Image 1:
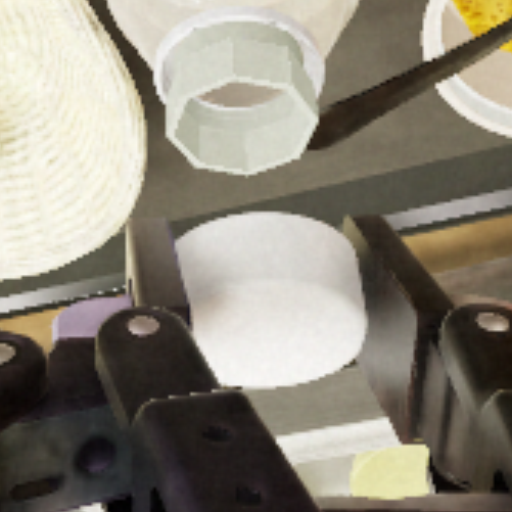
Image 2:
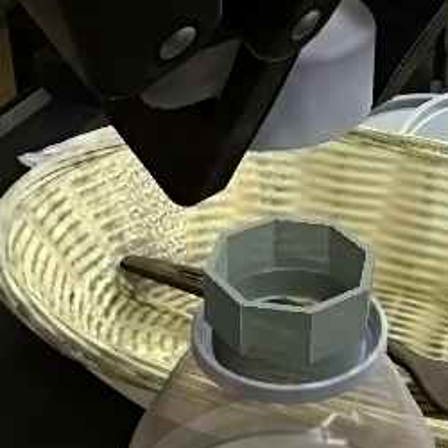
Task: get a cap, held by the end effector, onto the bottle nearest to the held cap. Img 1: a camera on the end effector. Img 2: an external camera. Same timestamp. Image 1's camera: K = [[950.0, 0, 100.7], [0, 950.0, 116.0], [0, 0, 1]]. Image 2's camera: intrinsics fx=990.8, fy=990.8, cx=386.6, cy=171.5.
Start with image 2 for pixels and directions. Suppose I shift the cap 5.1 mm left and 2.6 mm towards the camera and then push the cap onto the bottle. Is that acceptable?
No. That move goes the wrong way. Move the cap 5.1 mm right and 2.6 mm towards the camera. Then guide it straight on.
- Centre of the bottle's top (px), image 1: (242, 128)
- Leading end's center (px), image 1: (258, 270)
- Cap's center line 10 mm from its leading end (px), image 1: (262, 321)
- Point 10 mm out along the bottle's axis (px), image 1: (245, 169)
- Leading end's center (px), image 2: (260, 97)
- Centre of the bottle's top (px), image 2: (291, 259)
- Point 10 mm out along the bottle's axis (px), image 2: (292, 208)
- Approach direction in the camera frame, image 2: [-0.07, 0.86, 0.50]
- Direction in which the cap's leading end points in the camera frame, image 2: [-0.06, 0.86, 0.51]
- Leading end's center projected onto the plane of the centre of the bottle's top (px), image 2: (260, 250)
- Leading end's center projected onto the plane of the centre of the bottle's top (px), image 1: (247, 147)
